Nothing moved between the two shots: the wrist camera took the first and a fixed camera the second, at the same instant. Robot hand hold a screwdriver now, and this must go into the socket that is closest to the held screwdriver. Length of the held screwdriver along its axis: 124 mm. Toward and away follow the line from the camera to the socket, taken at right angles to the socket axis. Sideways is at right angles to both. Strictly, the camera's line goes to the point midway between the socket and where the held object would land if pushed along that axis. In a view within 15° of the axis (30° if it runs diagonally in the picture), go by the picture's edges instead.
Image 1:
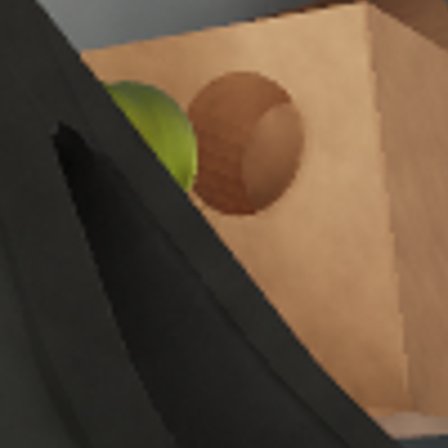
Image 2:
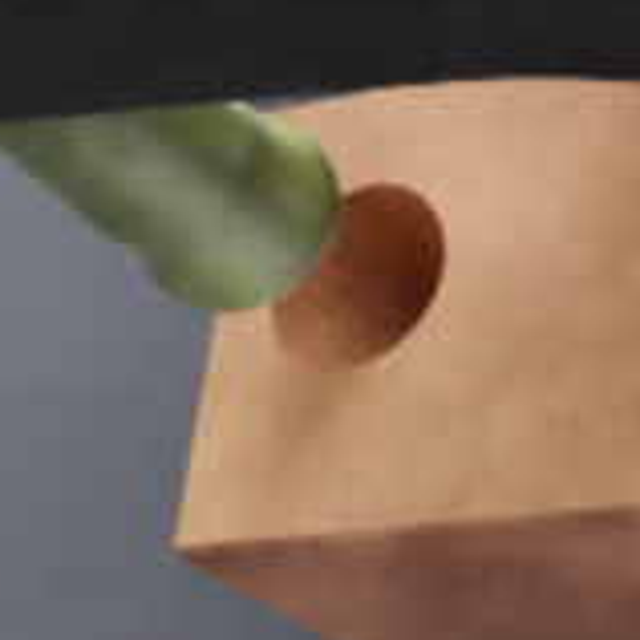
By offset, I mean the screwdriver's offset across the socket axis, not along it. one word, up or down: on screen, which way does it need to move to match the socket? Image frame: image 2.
up
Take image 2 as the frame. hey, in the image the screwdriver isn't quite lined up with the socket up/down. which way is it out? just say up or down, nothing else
down
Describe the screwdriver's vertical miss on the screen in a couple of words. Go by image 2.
Too far down
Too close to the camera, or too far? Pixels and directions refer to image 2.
Too close.
